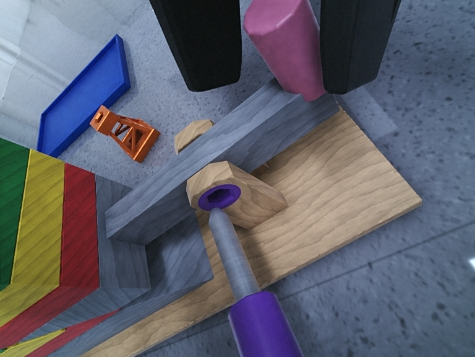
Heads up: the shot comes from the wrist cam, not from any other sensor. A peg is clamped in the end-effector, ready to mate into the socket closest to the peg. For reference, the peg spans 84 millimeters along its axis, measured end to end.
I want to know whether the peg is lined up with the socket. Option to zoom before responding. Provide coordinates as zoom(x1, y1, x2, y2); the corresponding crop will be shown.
zoom(170, 160, 300, 290)
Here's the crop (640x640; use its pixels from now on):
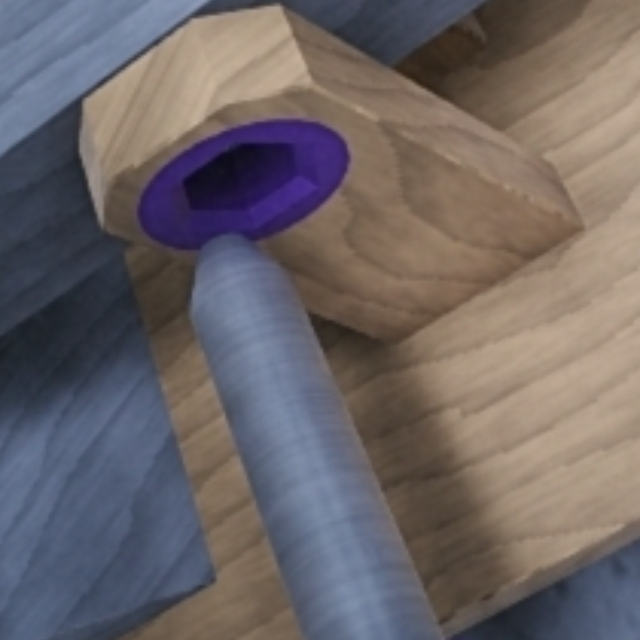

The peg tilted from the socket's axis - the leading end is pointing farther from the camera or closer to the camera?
farther

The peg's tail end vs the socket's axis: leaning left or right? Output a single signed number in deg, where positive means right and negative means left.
2

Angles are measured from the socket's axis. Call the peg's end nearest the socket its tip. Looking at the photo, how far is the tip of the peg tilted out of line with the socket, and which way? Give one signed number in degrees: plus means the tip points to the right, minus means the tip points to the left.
-2°

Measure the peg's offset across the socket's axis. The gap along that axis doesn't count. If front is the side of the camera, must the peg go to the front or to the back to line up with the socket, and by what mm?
To the front, 2.2 mm.

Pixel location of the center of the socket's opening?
(245, 185)

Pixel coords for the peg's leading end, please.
(222, 249)

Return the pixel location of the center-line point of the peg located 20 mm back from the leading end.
(308, 471)

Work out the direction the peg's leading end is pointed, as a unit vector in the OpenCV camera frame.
[-0.34, -0.66, 0.67]

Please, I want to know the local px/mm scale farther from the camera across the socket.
6.7

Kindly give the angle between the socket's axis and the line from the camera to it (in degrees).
59

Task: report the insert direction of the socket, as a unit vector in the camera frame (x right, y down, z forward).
[-0.33, -0.77, 0.55]

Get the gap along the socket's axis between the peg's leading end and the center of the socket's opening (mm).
3.4

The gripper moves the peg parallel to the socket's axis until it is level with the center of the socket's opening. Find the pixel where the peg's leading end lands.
(210, 213)

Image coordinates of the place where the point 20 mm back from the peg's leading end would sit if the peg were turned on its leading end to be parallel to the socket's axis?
(304, 492)
